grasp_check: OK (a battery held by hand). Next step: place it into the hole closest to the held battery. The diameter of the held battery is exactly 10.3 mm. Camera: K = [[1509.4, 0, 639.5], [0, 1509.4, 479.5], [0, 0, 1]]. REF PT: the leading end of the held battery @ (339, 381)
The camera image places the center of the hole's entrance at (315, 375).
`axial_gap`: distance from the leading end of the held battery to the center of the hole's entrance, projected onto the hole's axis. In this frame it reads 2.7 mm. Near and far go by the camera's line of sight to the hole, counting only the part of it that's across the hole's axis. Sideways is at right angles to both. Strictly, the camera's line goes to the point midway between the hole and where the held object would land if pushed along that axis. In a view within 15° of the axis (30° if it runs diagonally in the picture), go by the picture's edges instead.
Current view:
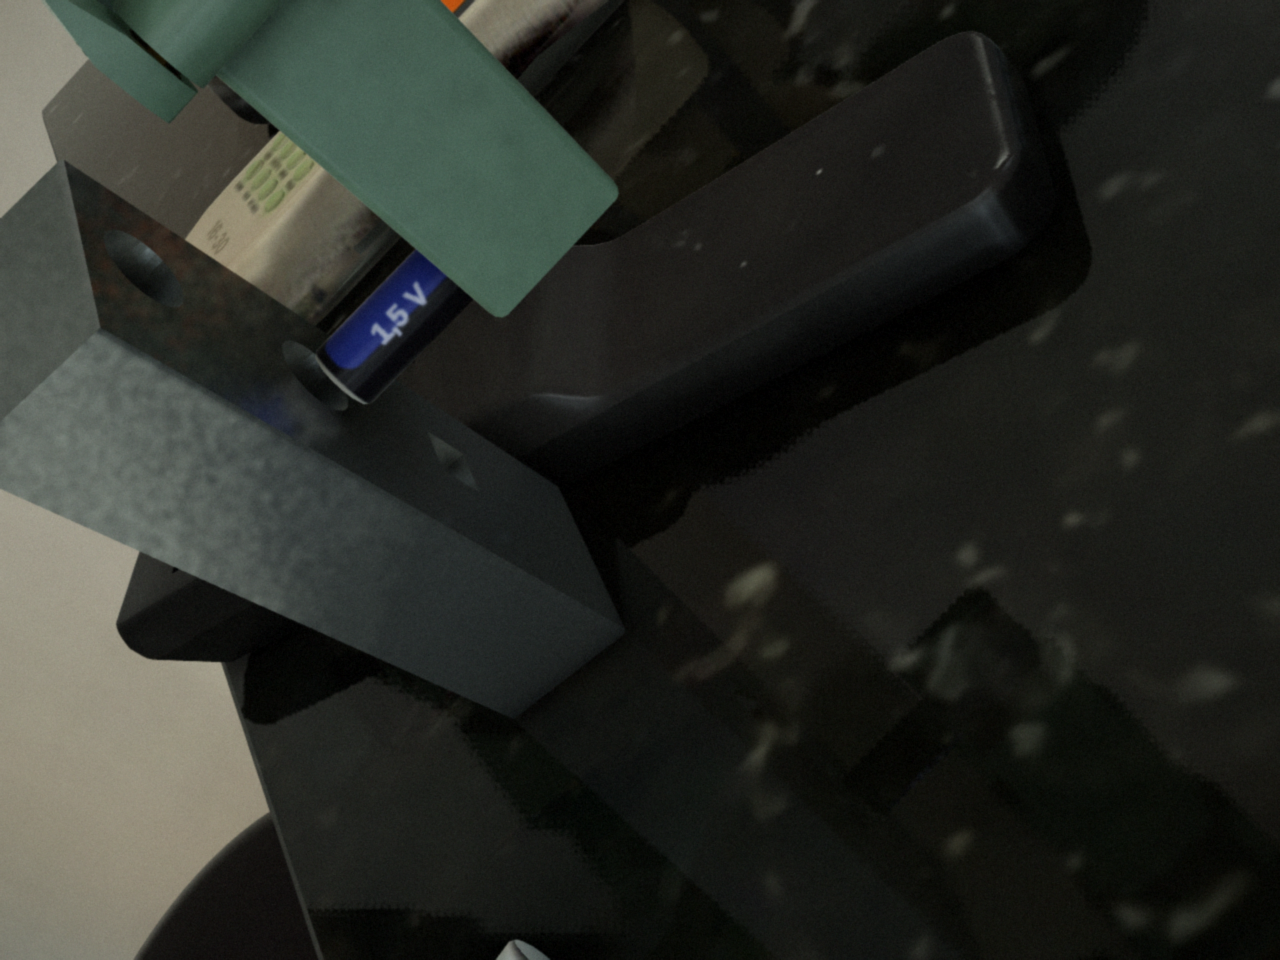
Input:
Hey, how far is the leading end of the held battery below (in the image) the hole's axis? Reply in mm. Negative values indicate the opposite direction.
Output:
2.7
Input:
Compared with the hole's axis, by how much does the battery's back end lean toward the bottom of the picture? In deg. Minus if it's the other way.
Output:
-4.2
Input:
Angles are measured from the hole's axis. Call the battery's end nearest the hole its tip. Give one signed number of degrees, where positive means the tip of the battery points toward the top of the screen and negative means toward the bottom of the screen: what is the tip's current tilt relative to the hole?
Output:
-4.2
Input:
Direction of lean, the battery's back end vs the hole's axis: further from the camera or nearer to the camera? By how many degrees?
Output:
Further, 10.9°
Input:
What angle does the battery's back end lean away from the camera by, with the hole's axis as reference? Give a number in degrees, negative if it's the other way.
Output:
10.9
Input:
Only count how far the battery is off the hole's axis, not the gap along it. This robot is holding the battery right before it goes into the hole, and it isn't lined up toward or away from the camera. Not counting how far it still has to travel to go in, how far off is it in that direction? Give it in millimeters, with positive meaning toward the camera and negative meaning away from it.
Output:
+2.0 mm
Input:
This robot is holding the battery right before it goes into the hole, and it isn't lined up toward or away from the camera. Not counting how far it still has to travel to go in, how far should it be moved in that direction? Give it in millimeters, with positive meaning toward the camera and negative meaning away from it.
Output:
-2.0 mm
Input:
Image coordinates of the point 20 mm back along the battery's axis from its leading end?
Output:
(441, 277)
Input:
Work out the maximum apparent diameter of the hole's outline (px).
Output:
91 px
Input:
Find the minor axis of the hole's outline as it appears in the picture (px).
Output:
31 px
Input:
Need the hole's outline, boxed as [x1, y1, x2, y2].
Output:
[282, 340, 348, 410]
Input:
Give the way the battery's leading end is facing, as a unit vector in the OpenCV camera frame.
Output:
[-0.71, 0.70, 0.06]
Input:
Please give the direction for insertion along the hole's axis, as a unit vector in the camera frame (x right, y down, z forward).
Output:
[-0.76, 0.61, 0.24]
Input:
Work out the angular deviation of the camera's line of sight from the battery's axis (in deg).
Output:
81.0°
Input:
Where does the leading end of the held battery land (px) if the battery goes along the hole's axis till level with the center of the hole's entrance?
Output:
(325, 393)
